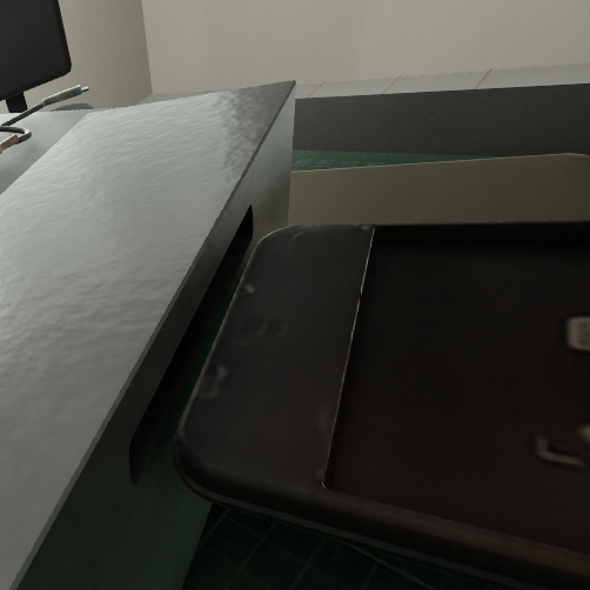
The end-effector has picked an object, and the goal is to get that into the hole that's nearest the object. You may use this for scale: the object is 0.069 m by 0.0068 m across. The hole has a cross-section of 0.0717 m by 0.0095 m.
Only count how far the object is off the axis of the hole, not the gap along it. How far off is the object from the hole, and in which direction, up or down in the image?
2.4 mm down
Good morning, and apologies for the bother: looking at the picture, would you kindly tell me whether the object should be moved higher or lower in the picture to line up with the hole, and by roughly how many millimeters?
Higher, by 2.4 mm
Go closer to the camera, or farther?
Closer.
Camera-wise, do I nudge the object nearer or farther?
nearer
